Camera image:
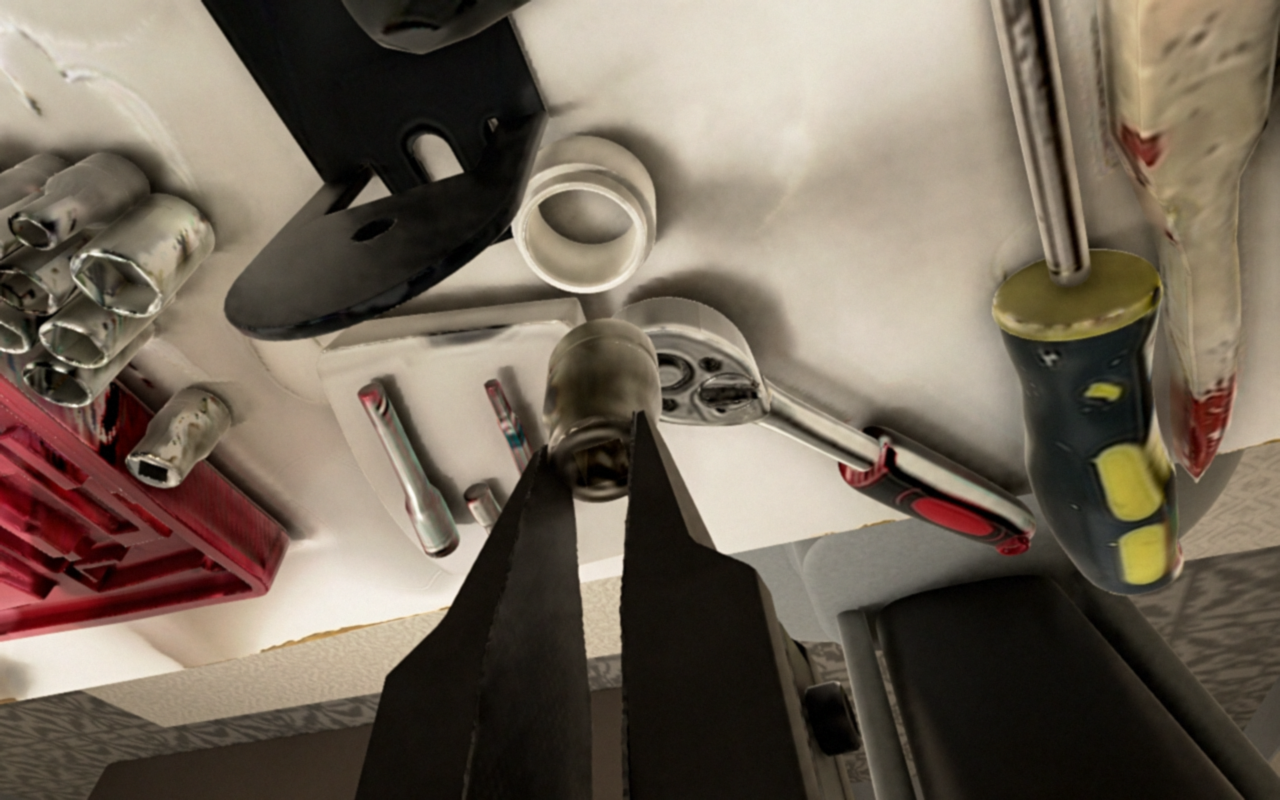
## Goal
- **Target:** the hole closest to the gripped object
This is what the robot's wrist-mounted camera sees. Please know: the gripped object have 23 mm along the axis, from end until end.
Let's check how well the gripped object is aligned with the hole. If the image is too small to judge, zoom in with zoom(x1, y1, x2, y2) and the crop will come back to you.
zoom(350, 0, 850, 500)
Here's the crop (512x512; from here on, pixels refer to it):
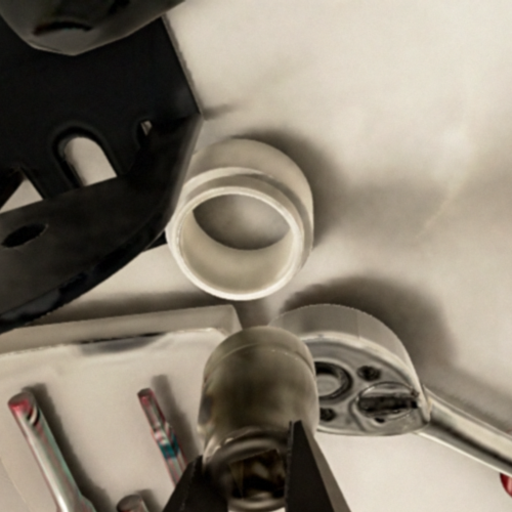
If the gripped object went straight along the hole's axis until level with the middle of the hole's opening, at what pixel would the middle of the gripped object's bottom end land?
(265, 285)
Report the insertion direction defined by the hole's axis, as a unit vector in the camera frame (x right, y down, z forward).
[0.00, -0.68, 0.74]
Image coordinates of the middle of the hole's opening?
(237, 246)
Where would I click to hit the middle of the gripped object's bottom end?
(259, 376)
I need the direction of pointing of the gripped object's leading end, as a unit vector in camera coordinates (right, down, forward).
[-0.07, -0.67, 0.74]
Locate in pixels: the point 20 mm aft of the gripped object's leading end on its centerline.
(263, 467)
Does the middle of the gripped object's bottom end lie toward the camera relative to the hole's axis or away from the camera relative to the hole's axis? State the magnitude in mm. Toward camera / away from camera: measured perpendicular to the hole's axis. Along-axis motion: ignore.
away, 7 mm
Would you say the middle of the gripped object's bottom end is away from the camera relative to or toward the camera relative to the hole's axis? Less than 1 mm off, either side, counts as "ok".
away
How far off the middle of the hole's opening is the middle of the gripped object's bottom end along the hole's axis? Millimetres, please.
28 mm
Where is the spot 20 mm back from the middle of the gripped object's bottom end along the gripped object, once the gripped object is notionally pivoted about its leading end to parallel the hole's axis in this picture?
(252, 467)
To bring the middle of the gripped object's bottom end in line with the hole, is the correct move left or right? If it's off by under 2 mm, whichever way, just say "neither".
left
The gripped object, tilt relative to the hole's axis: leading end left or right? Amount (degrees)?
left, 4°
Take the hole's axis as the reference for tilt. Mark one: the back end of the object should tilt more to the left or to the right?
left
